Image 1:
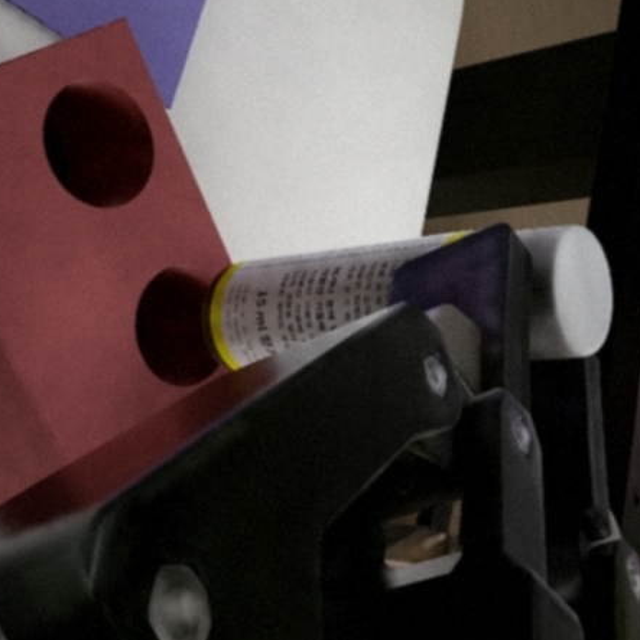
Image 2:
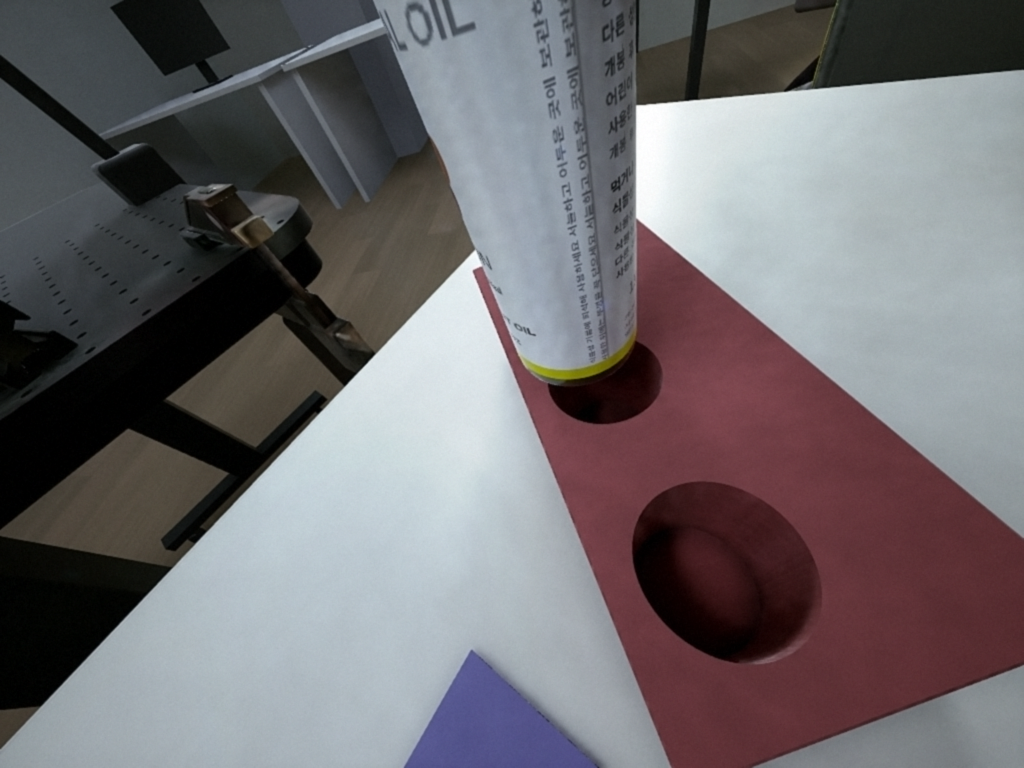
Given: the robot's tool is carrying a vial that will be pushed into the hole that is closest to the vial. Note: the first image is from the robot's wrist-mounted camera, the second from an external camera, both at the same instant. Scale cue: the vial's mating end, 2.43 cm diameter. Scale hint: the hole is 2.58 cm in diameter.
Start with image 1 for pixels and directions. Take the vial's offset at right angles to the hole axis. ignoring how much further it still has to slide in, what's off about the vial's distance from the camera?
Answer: it's too far
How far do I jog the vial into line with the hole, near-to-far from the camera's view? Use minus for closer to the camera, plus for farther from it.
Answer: -4.9 mm
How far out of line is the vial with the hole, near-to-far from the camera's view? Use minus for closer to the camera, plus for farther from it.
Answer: +4.9 mm
